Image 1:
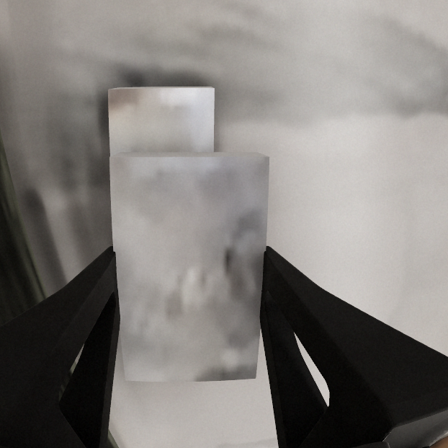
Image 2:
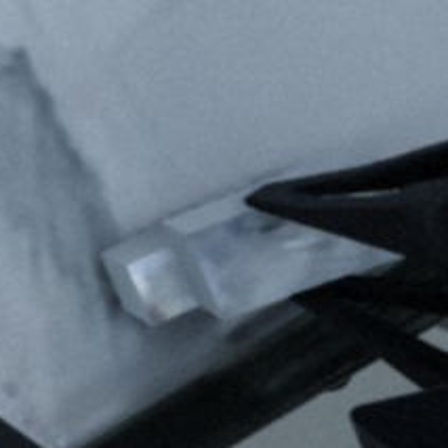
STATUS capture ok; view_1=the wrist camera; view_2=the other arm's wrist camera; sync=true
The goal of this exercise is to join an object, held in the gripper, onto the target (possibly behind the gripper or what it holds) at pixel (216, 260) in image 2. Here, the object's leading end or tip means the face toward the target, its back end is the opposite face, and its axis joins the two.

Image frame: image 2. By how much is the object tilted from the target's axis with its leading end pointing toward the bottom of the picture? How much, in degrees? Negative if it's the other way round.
-5.0
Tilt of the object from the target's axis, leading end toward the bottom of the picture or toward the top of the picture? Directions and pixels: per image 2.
Up
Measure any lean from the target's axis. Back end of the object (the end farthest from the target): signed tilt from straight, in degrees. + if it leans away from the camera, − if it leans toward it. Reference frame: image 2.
-5.4°
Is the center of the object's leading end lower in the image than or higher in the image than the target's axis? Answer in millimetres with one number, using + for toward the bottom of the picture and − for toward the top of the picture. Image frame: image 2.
-20.6
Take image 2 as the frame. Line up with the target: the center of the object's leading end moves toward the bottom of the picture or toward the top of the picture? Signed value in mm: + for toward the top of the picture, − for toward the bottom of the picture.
-20.6
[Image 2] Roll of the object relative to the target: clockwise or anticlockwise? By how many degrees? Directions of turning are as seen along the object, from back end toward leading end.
0.1 deg clockwise
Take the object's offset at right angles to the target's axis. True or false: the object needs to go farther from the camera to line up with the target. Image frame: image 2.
False
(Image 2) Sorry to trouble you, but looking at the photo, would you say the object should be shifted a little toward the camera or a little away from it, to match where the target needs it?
toward
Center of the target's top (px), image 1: [162, 202]
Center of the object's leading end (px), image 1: [189, 263]
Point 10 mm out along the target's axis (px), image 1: [160, 213]
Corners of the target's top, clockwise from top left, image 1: [106, 88], [215, 87], [211, 296], [120, 295]
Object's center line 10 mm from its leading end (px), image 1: [189, 275]
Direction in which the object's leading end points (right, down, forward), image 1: [-0.04, -0.11, 0.99]
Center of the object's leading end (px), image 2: [265, 230]
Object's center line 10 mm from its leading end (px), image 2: [284, 237]
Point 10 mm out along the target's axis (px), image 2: [236, 267]
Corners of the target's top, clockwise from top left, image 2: [125, 265], [282, 191], [308, 255], [153, 327]
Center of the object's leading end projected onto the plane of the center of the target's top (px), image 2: [249, 225]
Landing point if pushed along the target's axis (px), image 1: [189, 253]
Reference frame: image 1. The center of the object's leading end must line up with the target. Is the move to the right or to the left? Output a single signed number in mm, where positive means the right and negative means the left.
-10.5
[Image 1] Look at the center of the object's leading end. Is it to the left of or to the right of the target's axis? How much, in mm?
10.5 mm right
